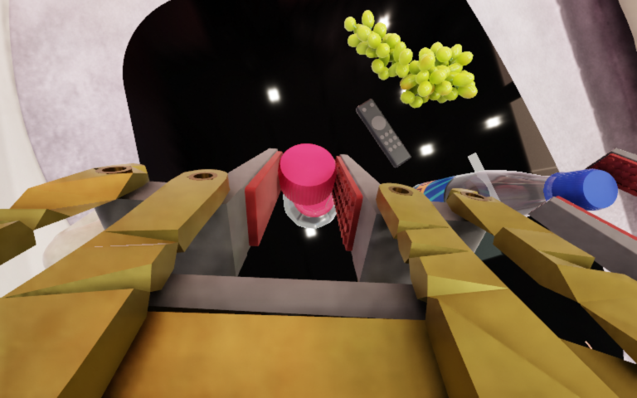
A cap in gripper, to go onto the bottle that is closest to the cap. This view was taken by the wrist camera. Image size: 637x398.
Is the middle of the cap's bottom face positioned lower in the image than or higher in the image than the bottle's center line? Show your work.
Bottom at (307, 181), bottle at (315, 193)
Gap along the axis ≈ 13.6 mm
Pushed straight on, it lands at (307, 185)
Its miss has a component of 8.1 px toward the top of the picture
Scale that way ≈ 1.56 px/mm
Offset = 8.1 / 1.56 = 5.2 mm
Answer: Higher
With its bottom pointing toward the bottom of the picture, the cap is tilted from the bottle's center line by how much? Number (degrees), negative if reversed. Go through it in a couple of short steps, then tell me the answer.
Bottom at (307, 181)
10 mm back along its center line: (307, 170)
If it were straight, that would be at (306, 179)
The difference has a component of 8.5 px toward the top of the picture
At about 1.91 px/mm, that's 8.5 / 1.91 = 4.5 mm
Its tail end leans asin(4.5 / 10) = 27° that way, so its bottom points toward the bottom of the picture
Answer: 27
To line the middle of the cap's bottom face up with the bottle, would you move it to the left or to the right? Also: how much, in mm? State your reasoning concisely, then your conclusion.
Bottom at (307, 181), bottle at (315, 193)
Gap along the axis ≈ 13.6 mm
Pushed straight on, it lands at (307, 185)
Its miss has a component of 8.1 px to the left
Scale that way ≈ 1.57 px/mm
Offset = 8.1 / 1.57 = 5.2 mm
Answer: Right, 5.2 mm
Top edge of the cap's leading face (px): (306, 161)
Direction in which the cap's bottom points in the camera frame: [-0.08, 0.50, 0.86]
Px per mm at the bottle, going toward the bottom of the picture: 1.6
